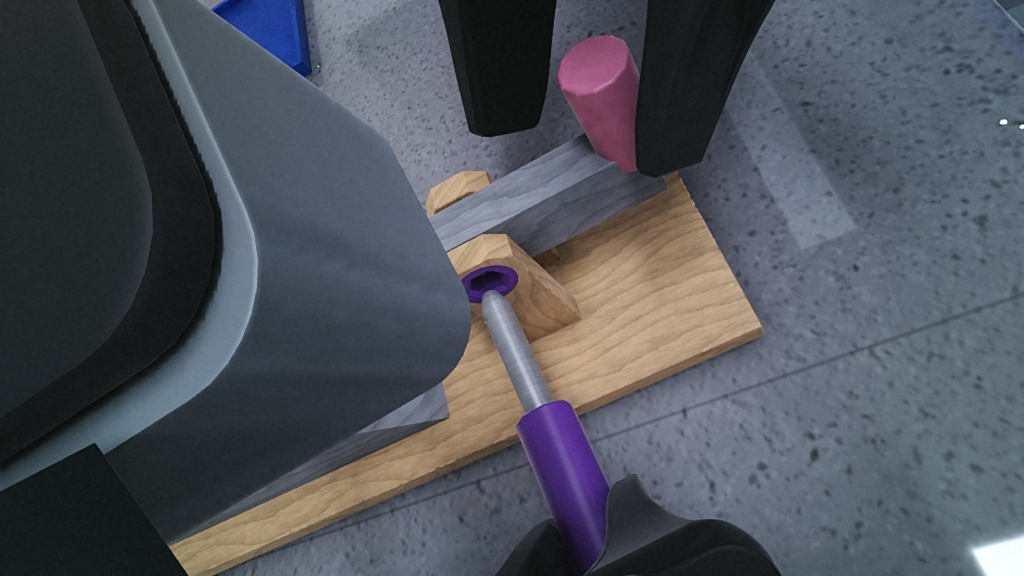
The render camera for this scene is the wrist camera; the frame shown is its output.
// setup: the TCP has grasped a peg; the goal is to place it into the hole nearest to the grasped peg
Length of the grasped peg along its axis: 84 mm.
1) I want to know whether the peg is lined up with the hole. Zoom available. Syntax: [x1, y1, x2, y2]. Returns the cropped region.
[420, 260, 560, 400]
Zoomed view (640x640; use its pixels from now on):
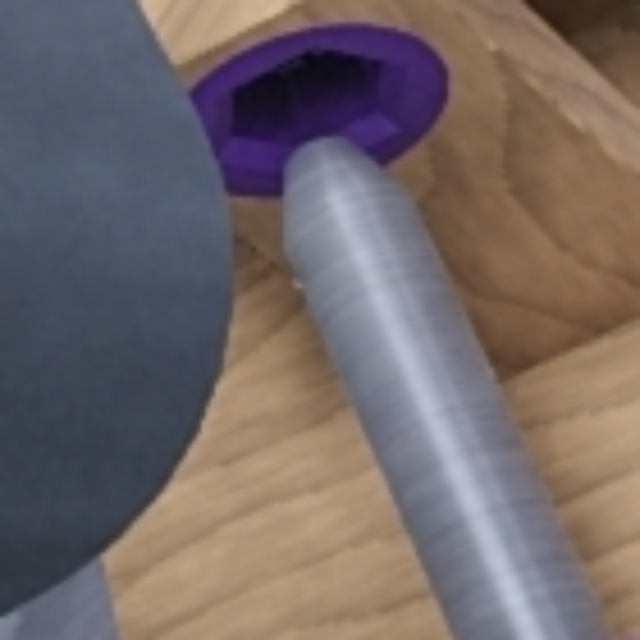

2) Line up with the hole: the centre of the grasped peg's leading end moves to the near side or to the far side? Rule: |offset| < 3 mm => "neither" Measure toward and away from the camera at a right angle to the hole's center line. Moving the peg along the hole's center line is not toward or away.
neither

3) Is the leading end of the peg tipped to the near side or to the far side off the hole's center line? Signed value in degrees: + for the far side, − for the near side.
-5

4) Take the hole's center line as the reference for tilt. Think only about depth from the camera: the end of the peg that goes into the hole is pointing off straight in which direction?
Toward the camera

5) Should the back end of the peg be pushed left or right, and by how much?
Left, 7°

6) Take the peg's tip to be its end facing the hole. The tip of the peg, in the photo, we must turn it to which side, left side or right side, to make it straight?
right
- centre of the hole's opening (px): [310, 110]
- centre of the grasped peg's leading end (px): [317, 153]
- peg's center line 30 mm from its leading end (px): [517, 601]
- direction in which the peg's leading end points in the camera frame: [-0.38, -0.81, 0.46]
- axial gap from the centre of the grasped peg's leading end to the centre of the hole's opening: 3 mm
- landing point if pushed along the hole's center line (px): [305, 112]
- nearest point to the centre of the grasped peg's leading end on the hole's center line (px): [322, 150]
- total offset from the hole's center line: 0 mm
